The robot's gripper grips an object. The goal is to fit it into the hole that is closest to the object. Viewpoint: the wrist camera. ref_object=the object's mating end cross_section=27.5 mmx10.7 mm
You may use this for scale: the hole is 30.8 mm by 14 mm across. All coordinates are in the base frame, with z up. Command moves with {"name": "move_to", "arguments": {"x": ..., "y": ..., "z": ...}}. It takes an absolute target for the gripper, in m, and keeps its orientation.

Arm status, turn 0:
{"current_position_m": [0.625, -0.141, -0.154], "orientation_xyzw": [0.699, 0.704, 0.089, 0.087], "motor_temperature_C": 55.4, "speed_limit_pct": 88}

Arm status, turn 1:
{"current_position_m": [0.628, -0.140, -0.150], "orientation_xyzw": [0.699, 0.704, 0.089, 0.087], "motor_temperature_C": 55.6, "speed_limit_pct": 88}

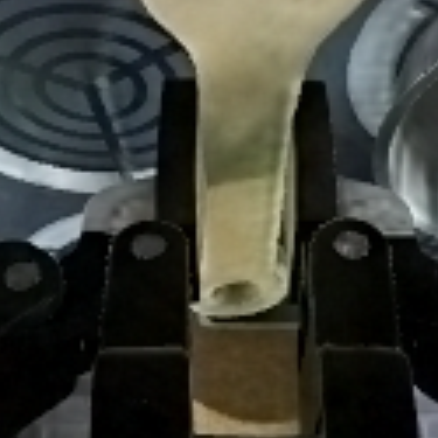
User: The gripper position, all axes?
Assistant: [0.628, -0.140, -0.150]

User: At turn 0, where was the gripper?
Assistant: [0.625, -0.141, -0.154]
